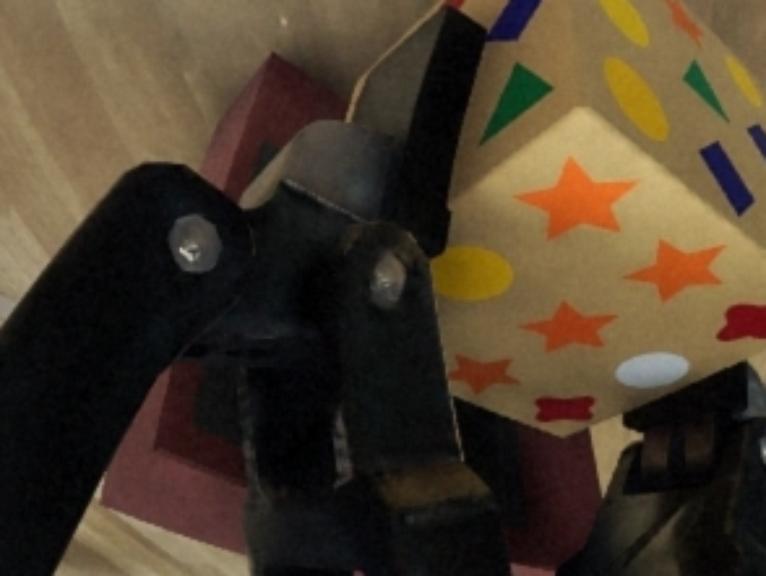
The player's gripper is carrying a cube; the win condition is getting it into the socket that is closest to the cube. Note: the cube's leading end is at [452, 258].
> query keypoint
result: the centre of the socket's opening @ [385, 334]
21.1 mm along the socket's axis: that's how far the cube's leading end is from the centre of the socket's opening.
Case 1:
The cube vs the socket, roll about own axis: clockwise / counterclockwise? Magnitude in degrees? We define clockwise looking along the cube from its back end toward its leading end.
Clockwise, 1°
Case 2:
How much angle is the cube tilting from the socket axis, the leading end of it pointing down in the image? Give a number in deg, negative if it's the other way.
-4
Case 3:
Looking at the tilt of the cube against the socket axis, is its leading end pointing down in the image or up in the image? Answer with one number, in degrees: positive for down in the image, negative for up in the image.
-4
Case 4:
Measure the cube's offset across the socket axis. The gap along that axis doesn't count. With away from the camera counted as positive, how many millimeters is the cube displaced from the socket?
4.1 mm
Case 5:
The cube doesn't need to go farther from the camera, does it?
No, it doesn't.
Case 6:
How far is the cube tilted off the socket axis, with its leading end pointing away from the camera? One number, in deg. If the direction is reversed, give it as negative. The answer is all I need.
7
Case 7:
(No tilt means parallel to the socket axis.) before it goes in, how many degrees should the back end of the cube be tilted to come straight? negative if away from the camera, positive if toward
-7°
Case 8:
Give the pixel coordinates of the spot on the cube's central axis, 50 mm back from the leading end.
[668, 110]
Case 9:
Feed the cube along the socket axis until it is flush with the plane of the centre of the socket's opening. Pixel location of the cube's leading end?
[385, 313]
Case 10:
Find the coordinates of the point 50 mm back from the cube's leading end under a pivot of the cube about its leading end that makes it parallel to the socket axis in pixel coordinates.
[661, 85]
